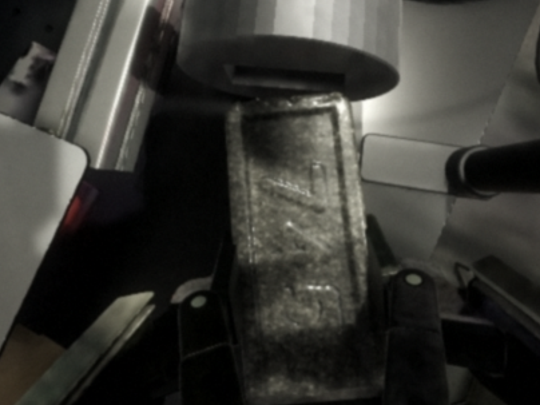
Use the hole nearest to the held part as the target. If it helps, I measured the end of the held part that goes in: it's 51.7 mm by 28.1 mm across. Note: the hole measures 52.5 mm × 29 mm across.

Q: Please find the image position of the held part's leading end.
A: [286, 100]

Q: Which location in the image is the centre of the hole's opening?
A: [287, 79]

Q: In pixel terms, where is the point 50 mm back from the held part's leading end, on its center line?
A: [299, 221]

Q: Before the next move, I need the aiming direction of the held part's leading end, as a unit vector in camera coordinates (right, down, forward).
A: [-0.10, -0.97, 0.20]

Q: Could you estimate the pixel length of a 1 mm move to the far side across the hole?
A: 0.6

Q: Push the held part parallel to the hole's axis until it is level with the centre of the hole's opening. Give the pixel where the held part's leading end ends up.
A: [288, 80]

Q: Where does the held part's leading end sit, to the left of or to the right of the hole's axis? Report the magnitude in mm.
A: Right, 1 mm

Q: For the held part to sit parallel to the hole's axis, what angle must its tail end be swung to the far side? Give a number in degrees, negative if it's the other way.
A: 0

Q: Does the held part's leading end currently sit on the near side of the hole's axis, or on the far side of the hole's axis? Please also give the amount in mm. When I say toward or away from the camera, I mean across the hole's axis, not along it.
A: Far side, 2 mm
